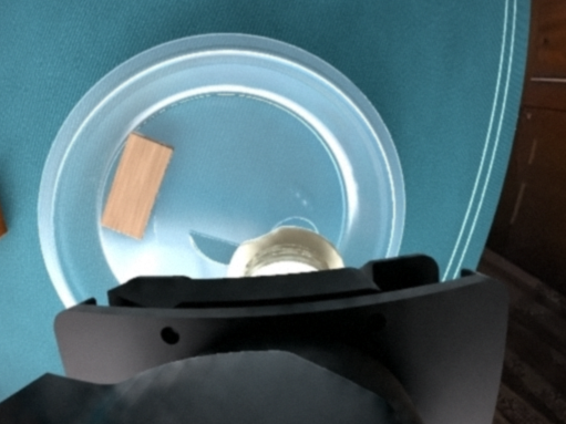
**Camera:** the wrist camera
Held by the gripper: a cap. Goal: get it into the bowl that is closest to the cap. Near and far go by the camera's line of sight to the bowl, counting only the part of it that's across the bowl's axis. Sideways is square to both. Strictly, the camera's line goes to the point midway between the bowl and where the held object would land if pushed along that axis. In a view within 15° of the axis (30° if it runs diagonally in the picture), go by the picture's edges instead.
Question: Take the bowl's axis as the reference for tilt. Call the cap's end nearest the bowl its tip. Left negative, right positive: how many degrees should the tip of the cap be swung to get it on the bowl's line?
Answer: -15°

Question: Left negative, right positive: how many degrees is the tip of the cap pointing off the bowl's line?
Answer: 15°

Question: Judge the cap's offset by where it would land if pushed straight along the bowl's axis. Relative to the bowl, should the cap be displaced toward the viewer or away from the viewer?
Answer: Toward the viewer

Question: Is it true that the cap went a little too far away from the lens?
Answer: Yes

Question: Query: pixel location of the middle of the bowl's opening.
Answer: [234, 244]

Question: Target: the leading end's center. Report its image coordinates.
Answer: [286, 279]

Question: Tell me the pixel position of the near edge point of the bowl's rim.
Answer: [151, 68]

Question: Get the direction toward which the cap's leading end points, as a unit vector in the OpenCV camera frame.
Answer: [0.02, -0.21, 0.98]

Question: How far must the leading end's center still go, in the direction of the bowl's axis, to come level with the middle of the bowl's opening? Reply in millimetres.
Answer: 21.0 mm

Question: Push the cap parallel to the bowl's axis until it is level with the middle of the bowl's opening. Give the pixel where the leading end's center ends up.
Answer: [276, 262]
